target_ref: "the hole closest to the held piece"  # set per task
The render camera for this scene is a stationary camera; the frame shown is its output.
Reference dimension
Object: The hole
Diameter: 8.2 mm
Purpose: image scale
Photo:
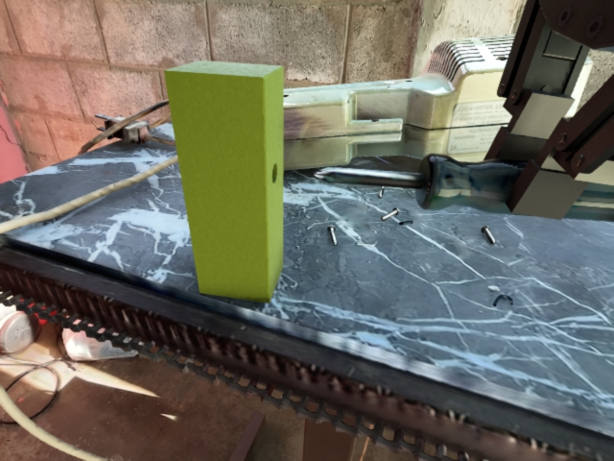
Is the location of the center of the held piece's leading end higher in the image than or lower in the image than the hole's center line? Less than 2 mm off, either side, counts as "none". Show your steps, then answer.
Leading end at [313, 173], hole at [274, 173]
Gap along the axis ≈ 16.6 mm
Pushed straight in, it lands at [270, 169]
Its miss has a component of 3.6 px up in the image
Scale that way ≈ 2.61 px/mm
Offset = 3.6 / 2.61 = 1.4 mm
Answer: none
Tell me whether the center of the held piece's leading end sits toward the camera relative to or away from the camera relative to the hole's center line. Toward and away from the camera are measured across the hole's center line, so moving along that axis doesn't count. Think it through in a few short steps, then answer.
Leading end at [313, 173], hole at [274, 173]
Gap along the axis ≈ 16.6 mm
Pushed straight in, it lands at [270, 169]
Its miss has a component of 4.4 px toward the camera
Scale that way ≈ 0.61 px/mm
Offset = 4.4 / 0.61 = 7.2 mm
Answer: toward
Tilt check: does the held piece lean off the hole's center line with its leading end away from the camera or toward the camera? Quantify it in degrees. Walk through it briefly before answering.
If it were straight, the held piece would be seen about 83° from end-on
It's seen about 90° from end-on
Its back end leans 90 - 83 = 7° away from the camera, so its leading end points toward the camera
Answer: toward, 7°
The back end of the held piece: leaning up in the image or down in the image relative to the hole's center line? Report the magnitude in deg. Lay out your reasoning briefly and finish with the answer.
Leading end at [313, 173]
50 mm back along its center line: [448, 183]
If it were straight, that would be at [453, 188]
The difference has a component of 4.6 px up in the image
At about 2.8 px/mm, that's 4.6 / 2.8 = 1.6 mm
Its back end leans asin(1.6 / 50) = 2° that way, so its leading end points down in the image
Answer: up, 2°
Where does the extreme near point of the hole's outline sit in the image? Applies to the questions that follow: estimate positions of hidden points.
[272, 173]
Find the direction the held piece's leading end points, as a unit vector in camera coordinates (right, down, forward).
[-1.00, -0.07, 0.00]
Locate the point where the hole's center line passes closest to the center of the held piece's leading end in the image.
[315, 177]
